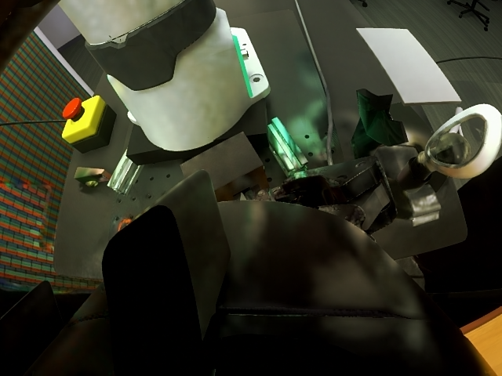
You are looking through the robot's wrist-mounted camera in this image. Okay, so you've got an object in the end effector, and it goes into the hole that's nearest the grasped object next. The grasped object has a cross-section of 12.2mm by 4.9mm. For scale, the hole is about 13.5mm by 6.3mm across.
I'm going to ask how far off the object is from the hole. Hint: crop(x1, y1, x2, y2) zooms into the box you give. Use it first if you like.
crop(200, 130, 300, 230)
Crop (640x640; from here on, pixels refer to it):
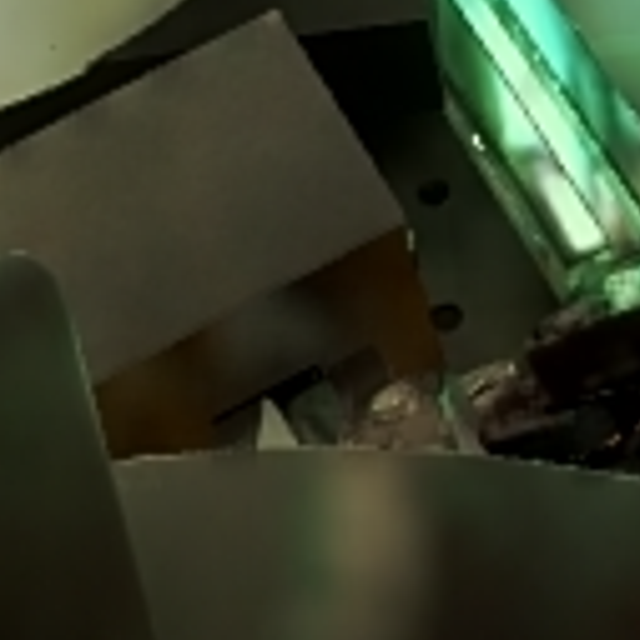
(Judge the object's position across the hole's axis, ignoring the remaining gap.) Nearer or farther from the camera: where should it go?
farther
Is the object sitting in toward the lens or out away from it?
in
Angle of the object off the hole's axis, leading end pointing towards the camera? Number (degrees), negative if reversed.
11
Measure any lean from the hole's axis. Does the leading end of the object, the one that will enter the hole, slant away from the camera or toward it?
toward
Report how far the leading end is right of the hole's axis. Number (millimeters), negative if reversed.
5
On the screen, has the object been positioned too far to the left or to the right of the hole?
It has been positioned too far to the right.
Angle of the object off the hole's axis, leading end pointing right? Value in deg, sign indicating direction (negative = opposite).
0
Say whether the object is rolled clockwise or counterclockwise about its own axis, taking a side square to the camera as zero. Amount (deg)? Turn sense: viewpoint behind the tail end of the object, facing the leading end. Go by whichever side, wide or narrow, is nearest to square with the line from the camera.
0°
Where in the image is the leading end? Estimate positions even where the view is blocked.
(309, 389)
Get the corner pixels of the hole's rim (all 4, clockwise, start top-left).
(214, 418), (312, 366), (321, 386), (226, 436)
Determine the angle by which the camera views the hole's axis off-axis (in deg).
65°
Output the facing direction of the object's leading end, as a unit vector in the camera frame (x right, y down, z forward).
[-0.46, -0.85, 0.24]
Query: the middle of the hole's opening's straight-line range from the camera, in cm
19.4 cm
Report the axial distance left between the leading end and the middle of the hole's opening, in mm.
3 mm
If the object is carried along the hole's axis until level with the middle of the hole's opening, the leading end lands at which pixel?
(300, 373)
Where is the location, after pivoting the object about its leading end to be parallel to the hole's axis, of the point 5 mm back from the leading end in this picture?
(327, 422)
